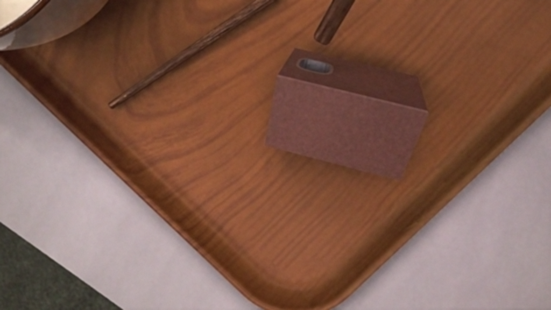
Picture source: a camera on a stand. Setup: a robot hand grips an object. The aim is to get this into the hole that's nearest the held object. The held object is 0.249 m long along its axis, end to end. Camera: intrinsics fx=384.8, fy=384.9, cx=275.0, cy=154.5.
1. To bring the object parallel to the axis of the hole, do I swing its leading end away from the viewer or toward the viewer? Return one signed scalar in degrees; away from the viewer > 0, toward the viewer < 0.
-15
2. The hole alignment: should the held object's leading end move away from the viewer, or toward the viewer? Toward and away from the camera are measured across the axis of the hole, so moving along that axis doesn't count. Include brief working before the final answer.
Leading end at [321, 39], hole at [315, 66]
Gap along the axis ≈ 11.0 mm
Pushed straight in, it lands at [314, 70]
Its miss has a component of 4.2 px toward the viewer
Scale that way ≈ 0.95 px/mm
Offset = 4.2 / 0.95 = 4.4 mm
Final answer: away
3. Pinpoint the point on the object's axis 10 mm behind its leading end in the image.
[335, 14]
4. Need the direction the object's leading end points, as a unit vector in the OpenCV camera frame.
[-0.37, 0.58, 0.72]
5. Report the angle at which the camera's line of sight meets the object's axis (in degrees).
61
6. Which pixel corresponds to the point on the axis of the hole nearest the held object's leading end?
[321, 35]
